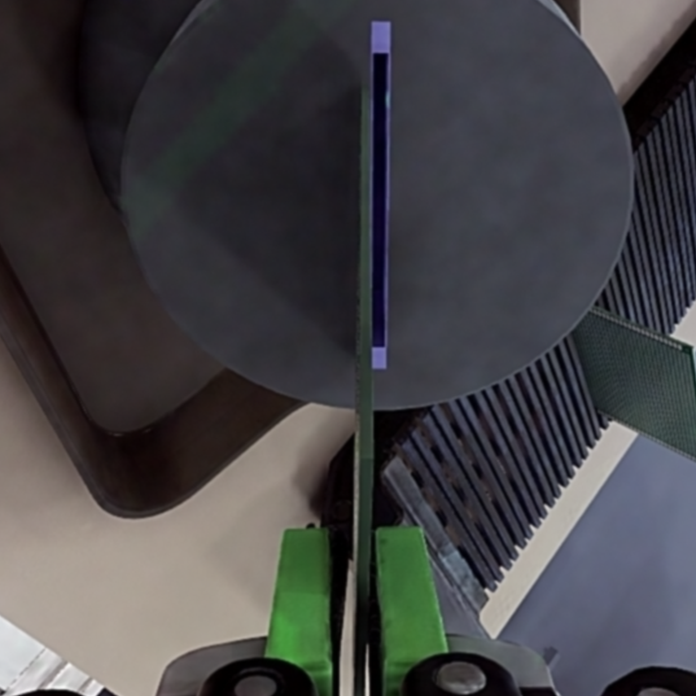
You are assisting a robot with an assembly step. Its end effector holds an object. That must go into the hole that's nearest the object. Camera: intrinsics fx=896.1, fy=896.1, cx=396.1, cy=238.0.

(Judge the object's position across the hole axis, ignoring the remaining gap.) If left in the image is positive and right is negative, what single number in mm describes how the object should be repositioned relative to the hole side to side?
-4.5 mm
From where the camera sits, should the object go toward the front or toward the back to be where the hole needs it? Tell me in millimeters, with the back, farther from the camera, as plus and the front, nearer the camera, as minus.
-5.4 mm
